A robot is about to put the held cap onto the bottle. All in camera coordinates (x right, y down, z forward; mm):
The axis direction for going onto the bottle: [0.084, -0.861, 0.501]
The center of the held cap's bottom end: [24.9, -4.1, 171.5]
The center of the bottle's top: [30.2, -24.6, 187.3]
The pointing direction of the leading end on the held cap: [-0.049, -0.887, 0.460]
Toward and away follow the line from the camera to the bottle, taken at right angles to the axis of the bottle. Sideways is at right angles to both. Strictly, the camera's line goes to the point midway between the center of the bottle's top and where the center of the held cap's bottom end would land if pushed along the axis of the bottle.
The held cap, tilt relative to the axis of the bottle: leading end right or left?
Left

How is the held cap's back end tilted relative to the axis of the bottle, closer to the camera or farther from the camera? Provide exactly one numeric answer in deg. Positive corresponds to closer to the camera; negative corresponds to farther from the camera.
-4

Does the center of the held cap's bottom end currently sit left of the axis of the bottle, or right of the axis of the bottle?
Left

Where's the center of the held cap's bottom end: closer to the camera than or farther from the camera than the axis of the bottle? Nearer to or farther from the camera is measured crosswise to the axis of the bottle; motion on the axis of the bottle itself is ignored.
Closer
